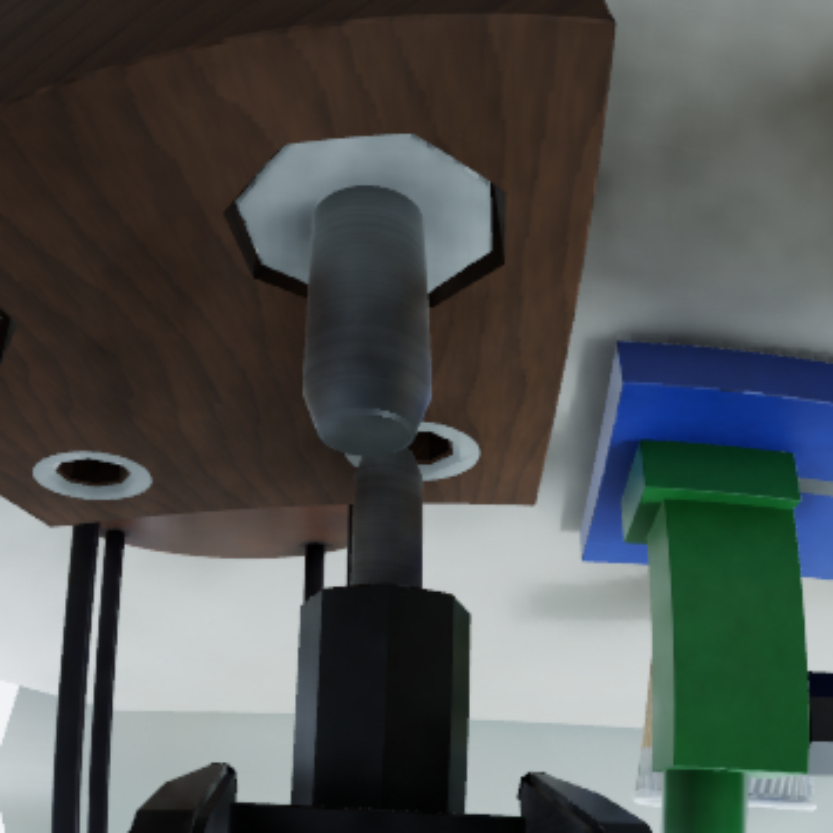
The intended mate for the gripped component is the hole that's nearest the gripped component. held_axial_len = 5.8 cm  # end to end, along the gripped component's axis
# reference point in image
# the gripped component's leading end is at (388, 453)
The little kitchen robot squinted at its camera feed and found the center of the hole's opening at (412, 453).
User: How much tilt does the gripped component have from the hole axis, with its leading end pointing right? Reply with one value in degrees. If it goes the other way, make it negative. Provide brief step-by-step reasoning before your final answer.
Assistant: Leading end at (388, 453)
50 mm back along its center line: (378, 794)
If it were straight, that would be at (380, 794)
The difference has a component of 1.2 px left
At about 7.36 px/mm, that's 1.2 / 7.36 = 0.2 mm
Its rear end leans asin(0.2 / 50) = 0° that way
Answer: 0
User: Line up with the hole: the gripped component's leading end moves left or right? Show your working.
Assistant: Leading end at (388, 453), hole at (412, 453)
Gap along the axis ≈ 0.5 mm
Pushed straight in, it lands at (388, 451)
Its miss has a component of 23.4 px left
Scale that way ≈ 6.79 px/mm
Offset = 23.4 / 6.79 = 3.4 mm
Answer: right
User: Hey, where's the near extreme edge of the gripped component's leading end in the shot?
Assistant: (388, 441)
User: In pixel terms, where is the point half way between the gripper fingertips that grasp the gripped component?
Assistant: (372, 790)
